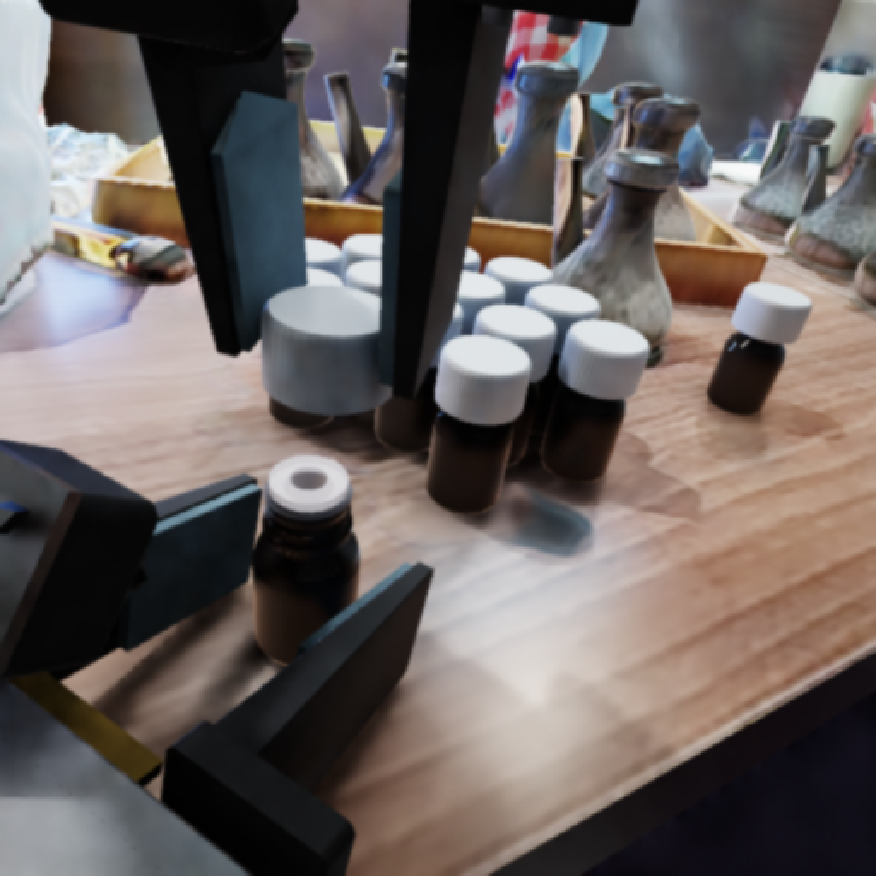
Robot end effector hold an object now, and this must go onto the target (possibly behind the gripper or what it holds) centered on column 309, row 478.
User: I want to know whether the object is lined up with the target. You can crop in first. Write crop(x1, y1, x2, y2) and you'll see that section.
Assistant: crop(180, 240, 490, 550)
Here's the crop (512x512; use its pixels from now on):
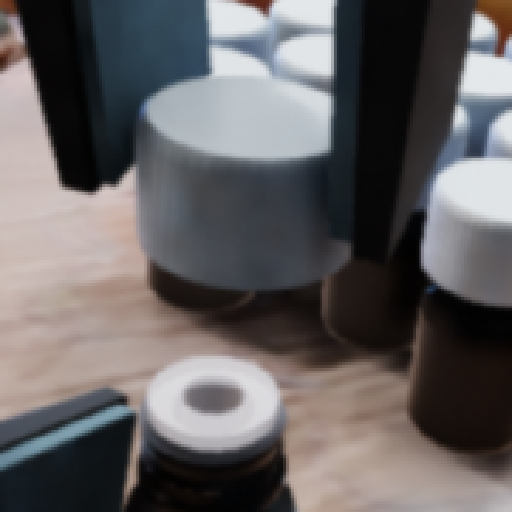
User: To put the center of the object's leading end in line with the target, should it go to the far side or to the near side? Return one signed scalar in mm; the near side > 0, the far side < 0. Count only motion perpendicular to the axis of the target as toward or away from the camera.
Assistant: 7.5
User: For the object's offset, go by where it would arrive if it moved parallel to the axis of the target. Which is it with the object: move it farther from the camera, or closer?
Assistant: Move it closer to the camera, 7.5 mm.
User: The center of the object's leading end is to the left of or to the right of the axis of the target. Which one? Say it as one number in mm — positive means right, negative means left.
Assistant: 3.6
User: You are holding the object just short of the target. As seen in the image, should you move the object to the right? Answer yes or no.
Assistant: No
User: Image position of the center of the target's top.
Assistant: [214, 394]
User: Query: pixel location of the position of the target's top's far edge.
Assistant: [216, 355]
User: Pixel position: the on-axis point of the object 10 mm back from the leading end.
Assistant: [251, 161]
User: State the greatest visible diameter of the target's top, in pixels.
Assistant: 133
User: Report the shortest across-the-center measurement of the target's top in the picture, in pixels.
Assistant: 80
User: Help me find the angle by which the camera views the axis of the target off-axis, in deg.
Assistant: 52
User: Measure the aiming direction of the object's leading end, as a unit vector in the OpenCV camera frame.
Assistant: [-0.13, 0.83, 0.54]
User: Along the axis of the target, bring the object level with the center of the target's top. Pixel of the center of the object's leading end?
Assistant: [242, 360]
